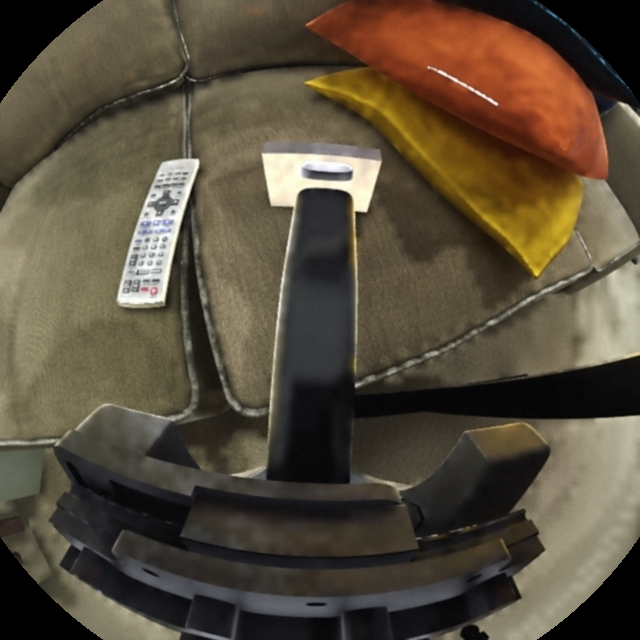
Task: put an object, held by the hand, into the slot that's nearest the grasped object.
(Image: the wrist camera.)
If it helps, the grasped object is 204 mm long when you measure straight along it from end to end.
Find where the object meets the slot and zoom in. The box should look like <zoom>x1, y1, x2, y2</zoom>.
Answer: <zoom>160, 80, 500, 420</zoom>
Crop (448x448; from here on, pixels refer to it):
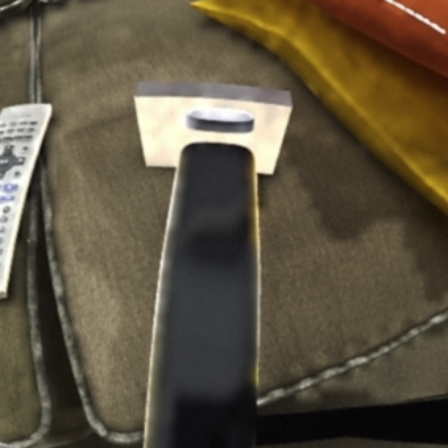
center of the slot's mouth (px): (220, 121)
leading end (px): (217, 150)
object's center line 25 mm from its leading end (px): (215, 185)
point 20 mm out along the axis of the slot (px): (218, 142)
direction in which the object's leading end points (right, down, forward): [0.06, -0.97, 0.25]
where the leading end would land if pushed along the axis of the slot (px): (220, 112)
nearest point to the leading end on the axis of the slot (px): (217, 158)

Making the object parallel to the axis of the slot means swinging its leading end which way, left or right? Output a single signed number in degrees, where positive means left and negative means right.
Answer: 0

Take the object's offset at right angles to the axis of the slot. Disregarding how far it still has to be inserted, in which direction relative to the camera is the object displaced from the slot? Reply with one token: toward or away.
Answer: toward

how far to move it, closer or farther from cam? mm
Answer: farther, 7.4 mm

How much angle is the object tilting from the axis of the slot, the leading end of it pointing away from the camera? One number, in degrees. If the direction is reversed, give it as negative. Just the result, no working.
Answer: -1
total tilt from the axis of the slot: 1°
